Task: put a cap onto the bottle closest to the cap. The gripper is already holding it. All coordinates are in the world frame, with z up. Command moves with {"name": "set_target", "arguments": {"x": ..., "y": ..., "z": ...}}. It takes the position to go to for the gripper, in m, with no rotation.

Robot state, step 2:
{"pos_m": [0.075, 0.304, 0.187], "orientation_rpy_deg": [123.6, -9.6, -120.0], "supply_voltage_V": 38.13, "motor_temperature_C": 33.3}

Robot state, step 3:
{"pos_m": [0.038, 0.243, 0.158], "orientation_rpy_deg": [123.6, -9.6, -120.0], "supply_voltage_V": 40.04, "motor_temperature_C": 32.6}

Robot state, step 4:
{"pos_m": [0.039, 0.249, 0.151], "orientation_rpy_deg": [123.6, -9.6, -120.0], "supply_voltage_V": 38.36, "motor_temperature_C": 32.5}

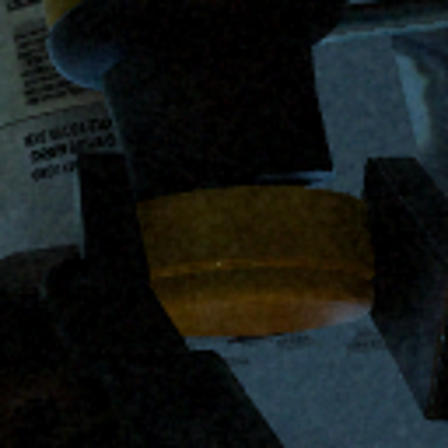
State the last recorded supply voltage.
38.36 V
